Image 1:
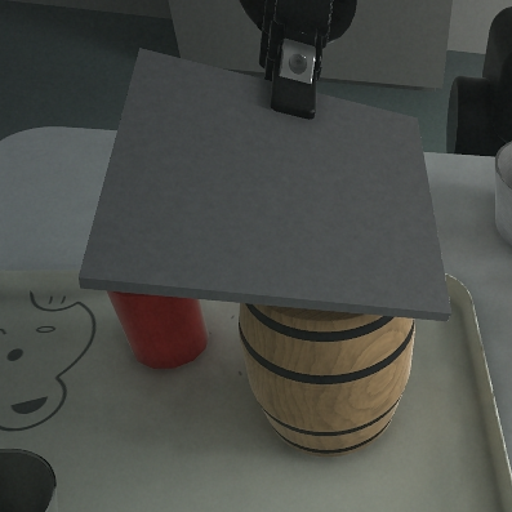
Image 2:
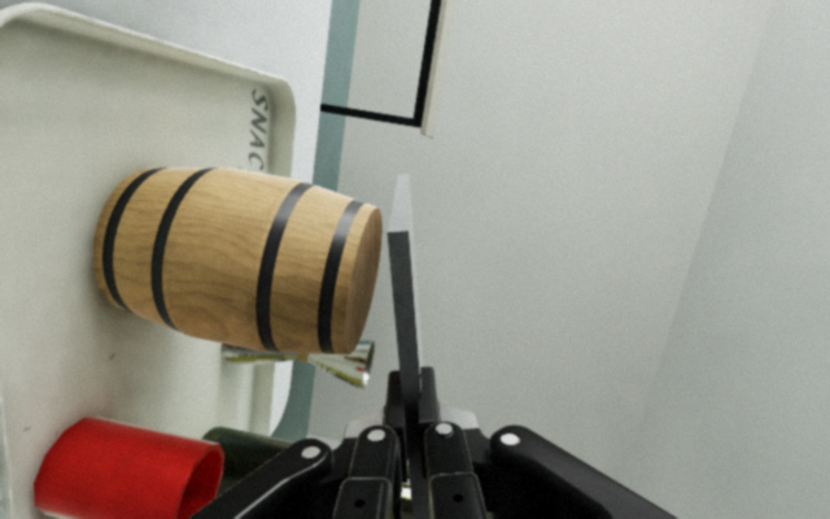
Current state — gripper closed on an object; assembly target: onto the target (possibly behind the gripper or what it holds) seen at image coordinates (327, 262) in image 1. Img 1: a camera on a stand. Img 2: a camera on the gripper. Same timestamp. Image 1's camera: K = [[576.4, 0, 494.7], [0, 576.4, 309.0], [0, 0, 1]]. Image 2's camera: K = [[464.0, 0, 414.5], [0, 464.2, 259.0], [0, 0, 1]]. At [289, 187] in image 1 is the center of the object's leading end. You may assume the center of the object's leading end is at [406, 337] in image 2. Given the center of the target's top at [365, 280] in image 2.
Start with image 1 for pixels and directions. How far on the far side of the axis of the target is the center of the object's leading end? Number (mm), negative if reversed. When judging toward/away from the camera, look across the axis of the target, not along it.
23.2

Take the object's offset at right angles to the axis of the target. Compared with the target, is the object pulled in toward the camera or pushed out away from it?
Pushed out

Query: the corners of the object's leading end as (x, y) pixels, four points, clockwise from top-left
[139, 59], [414, 126], [446, 321], [80, 288]

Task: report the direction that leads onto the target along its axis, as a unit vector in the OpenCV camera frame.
[-0.18, 0.68, 0.71]

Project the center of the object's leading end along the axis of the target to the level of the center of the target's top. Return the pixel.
[293, 232]

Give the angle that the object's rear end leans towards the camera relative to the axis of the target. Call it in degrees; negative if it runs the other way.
8

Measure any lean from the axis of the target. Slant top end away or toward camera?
away

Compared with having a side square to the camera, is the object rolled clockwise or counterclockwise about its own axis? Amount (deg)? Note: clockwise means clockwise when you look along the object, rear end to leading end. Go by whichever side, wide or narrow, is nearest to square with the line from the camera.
8° counterclockwise

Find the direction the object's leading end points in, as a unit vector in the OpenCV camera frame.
[-0.41, 0.57, 0.71]

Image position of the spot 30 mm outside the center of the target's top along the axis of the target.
[325, 213]

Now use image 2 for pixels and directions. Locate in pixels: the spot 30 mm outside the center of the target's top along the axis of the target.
[421, 291]

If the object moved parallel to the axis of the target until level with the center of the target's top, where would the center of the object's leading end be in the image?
[351, 326]

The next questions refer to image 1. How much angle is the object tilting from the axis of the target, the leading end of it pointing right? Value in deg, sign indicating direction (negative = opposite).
-13

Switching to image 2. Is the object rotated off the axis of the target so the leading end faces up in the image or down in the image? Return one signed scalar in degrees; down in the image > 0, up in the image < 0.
15

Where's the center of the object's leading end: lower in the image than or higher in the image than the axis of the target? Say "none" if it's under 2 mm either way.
Lower

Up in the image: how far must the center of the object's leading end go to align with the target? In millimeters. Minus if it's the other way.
23.9
